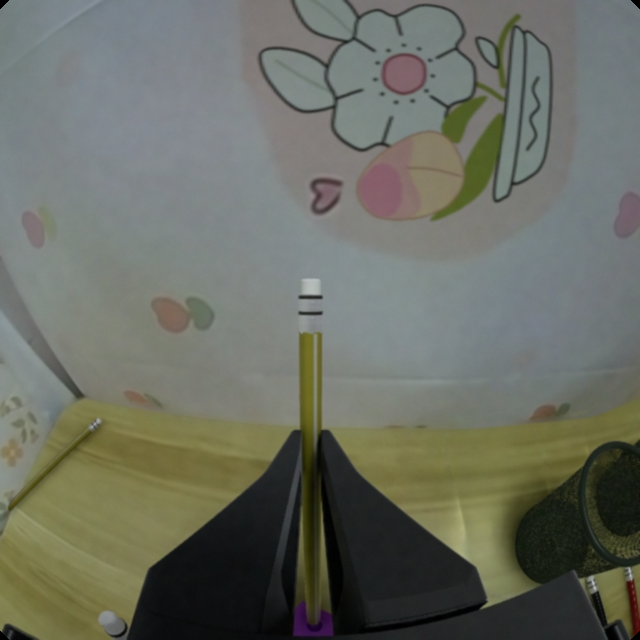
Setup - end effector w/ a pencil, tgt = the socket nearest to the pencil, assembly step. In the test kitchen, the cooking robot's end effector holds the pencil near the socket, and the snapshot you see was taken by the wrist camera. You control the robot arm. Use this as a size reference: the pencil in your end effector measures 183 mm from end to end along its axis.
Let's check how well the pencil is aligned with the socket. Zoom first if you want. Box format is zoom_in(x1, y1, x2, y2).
zoom_in(250, 540, 350, 640)
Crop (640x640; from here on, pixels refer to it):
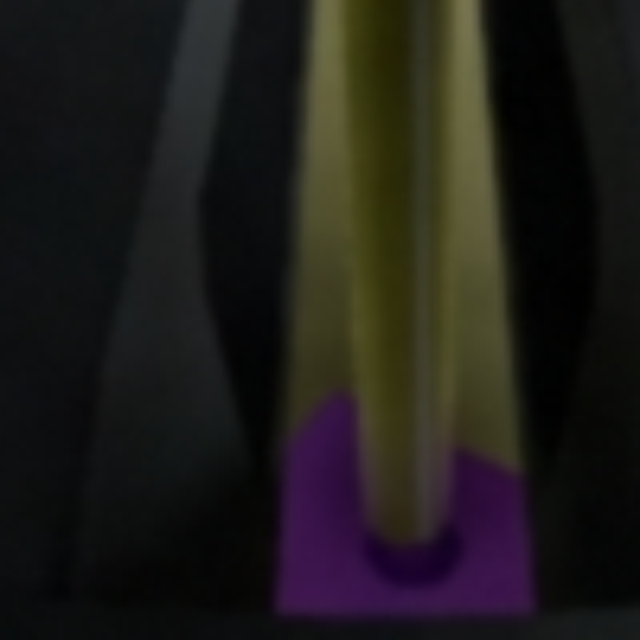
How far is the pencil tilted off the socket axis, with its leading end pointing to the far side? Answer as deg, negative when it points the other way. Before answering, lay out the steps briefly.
If it were straight, the pencil would be seen about 24° from end-on
It's seen about 29° from end-on
Its rear end leans 29 - 24 = 5° to the far side, so its leading end points to the near side
So: -5
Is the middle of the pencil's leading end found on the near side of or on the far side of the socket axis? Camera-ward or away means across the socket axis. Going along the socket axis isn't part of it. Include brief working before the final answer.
Leading end at [407, 514], socket at [413, 549]
Gap along the axis ≈ 0.3 mm
Pushed straight in, it lands at [407, 516]
Its miss has a component of 33.2 px to the far side
Scale that way ≈ 8.82 px/mm
Offset = 33.2 / 8.82 = 3.8 mm
So: Far side
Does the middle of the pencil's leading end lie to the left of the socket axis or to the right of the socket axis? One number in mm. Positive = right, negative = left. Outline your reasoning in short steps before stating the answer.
Leading end at [407, 514], socket at [413, 549]
Gap along the axis ≈ 0.3 mm
Pushed straight in, it lands at [407, 516]
Its miss has a component of 5.6 px left
Scale that way ≈ 11.4 px/mm
Offset = 5.6 / 11.4 = 0.5 mm
So: -0.5
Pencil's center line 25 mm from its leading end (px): [404, 383]
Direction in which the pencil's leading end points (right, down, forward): [0.00, 1.00, 0.08]
